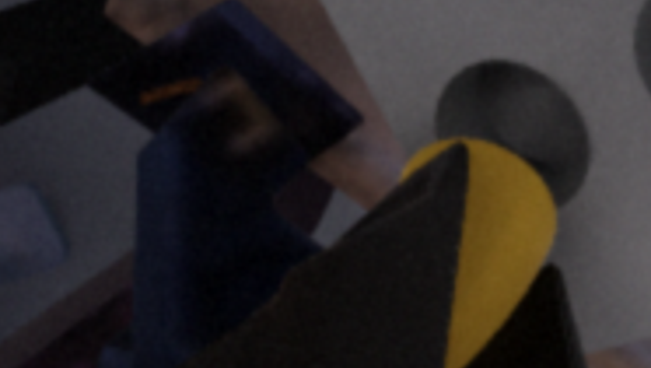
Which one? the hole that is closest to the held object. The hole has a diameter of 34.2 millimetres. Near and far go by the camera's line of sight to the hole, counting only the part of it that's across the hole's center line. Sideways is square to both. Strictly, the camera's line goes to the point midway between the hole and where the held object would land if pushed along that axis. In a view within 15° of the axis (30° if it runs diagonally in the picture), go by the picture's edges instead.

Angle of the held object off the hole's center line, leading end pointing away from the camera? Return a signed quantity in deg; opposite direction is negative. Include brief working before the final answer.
If it were straight, the held object would be seen about 42° from end-on
It's seen about 44° from end-on
Its tail end leans 44 - 42 = 2° away from the camera, so its leading end points toward the camera
Answer: -2

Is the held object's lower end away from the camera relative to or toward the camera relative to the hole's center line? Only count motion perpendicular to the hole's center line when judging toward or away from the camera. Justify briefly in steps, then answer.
Leading end at (477, 206), hole at (510, 139)
Gap along the axis ≈ 7.4 mm
Pushed straight in, it lands at (492, 186)
Its miss has a component of 47.3 px away from the camera
Scale that way ≈ 3.97 px/mm
Offset = 47.3 / 3.97 = 11.9 mm
Answer: away

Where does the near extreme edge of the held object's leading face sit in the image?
(518, 153)

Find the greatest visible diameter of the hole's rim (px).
170 px

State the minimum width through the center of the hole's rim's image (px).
138 px

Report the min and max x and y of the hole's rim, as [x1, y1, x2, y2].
[435, 60, 590, 215]

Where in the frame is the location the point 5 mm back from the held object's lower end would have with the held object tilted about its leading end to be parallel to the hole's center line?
(466, 220)

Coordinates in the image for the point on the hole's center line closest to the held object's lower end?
(495, 157)
